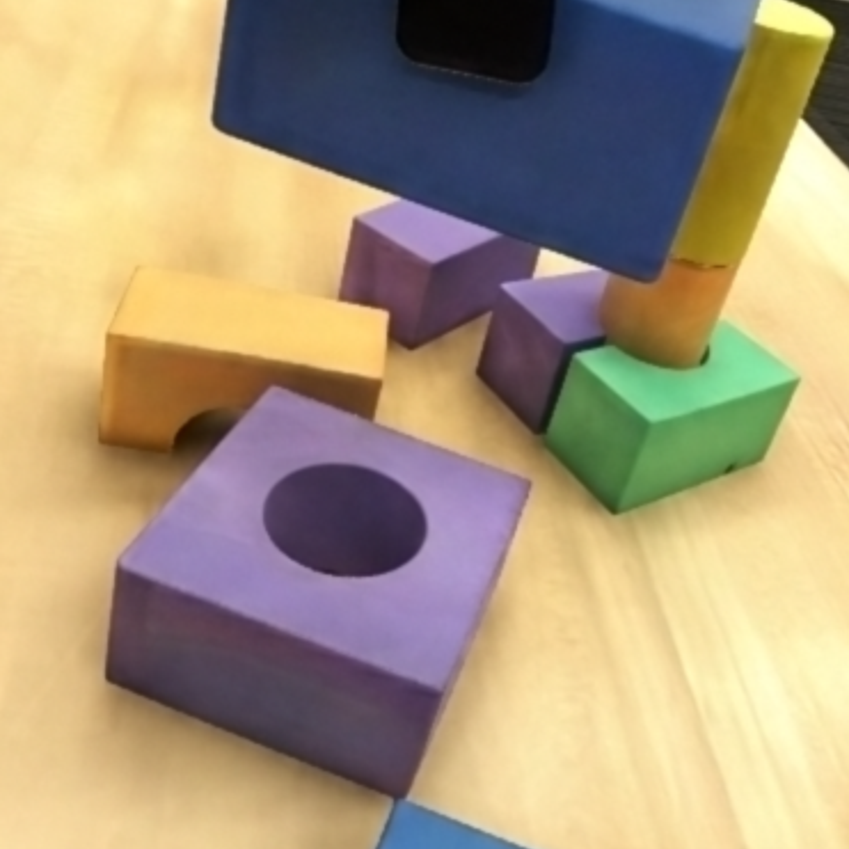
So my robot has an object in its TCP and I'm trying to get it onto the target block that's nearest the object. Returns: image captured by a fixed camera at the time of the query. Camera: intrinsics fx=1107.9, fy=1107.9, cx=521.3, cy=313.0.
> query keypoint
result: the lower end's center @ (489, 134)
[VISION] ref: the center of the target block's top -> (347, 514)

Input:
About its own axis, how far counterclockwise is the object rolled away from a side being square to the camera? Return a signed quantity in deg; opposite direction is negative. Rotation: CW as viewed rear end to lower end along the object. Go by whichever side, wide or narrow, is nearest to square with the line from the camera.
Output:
-11

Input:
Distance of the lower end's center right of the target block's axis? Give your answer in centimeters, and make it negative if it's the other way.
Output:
1.00

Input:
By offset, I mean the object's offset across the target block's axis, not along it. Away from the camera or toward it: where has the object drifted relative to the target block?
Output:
Toward it

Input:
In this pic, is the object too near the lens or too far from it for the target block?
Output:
Too near
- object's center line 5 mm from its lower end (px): (495, 109)
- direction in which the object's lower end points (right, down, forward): [-0.25, 0.83, 0.49]
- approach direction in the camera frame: [-0.25, 0.83, 0.50]
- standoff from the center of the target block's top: 10.47 cm
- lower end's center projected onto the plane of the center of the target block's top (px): (383, 548)
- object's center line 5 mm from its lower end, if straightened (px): (495, 109)
